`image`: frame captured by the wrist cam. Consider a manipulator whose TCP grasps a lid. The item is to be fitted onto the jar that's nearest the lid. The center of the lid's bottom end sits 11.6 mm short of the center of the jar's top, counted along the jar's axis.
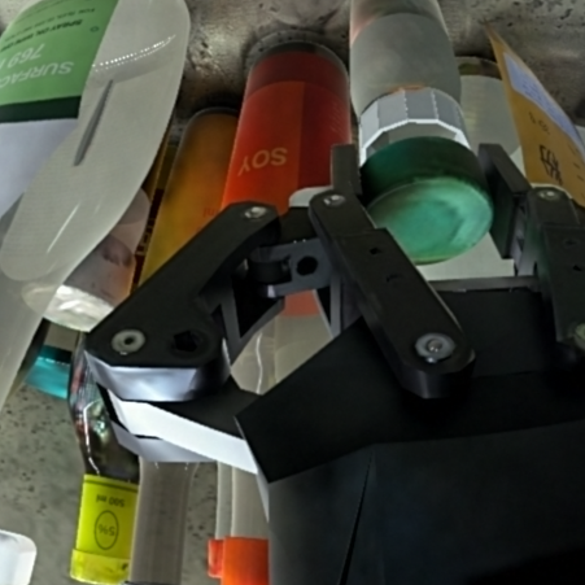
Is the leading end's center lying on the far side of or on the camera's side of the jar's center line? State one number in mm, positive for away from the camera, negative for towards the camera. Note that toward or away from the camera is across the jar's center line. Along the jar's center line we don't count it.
-0.6

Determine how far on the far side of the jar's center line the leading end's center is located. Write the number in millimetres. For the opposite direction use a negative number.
-0.6

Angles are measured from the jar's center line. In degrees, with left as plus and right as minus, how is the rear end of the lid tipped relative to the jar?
-2.3°

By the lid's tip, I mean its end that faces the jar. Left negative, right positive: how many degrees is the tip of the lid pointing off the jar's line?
-2.3°

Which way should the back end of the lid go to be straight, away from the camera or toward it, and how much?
Away from the camera, 6.2 degrees.
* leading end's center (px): [418, 184]
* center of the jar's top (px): [415, 157]
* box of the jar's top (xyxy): [360, 119, 469, 191]
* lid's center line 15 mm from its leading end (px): [424, 220]
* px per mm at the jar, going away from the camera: 2.0
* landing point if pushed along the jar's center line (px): [414, 156]
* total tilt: 6.6°
